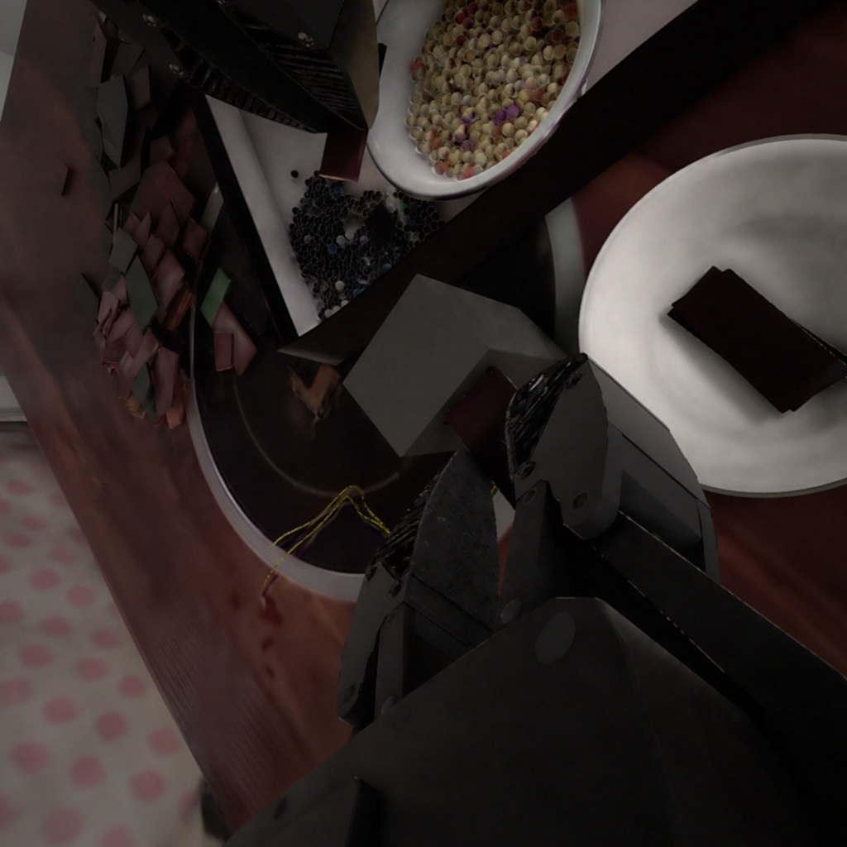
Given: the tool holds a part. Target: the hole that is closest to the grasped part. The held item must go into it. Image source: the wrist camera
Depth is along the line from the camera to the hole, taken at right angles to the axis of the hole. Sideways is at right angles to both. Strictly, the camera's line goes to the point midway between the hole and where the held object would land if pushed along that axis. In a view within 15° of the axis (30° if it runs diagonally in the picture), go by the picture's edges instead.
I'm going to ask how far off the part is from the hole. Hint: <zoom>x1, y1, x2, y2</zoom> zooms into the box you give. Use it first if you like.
<zoom>370, 300, 530, 460</zoom>
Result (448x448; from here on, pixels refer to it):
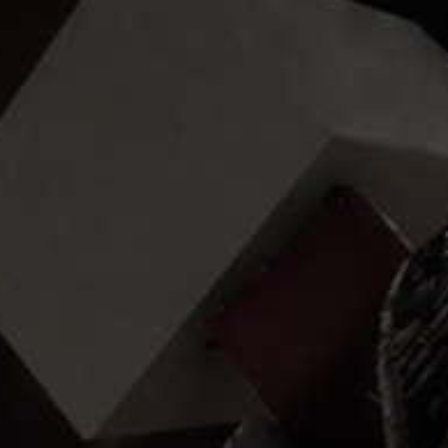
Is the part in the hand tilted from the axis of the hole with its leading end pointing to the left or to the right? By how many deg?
Right, 3°
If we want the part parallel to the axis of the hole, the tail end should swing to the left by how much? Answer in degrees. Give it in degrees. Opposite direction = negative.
-3
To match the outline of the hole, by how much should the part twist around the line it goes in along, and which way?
Anticlockwise, 14°.
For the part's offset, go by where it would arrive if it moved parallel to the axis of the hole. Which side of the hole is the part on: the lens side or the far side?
the lens side
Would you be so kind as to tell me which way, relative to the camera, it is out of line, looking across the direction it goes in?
Toward the camera
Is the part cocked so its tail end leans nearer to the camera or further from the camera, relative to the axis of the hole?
Nearer
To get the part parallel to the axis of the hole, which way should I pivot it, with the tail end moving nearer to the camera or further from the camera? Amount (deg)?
Further, 4°
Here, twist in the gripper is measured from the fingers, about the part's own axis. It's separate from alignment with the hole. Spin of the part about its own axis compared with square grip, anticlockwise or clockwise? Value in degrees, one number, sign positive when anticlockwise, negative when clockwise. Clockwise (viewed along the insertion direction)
-11
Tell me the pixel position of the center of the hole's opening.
(275, 269)
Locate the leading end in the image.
(281, 256)
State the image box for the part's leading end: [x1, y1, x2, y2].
[202, 183, 361, 327]
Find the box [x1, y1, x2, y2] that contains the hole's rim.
[199, 183, 354, 349]
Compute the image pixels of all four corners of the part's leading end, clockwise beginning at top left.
(202, 323), (355, 183), (361, 189), (210, 327)
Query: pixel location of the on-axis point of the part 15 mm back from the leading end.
(351, 344)
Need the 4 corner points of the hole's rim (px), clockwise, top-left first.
(334, 183), (354, 186), (221, 348), (199, 349)
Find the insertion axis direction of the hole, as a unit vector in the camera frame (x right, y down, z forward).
[-0.59, -0.70, 0.40]
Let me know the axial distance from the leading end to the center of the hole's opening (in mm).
2 mm
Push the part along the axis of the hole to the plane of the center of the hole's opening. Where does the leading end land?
(272, 247)
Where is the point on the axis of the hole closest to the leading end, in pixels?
(283, 278)
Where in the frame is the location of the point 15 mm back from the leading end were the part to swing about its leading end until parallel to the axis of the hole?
(358, 341)
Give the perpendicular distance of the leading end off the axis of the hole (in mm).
6 mm
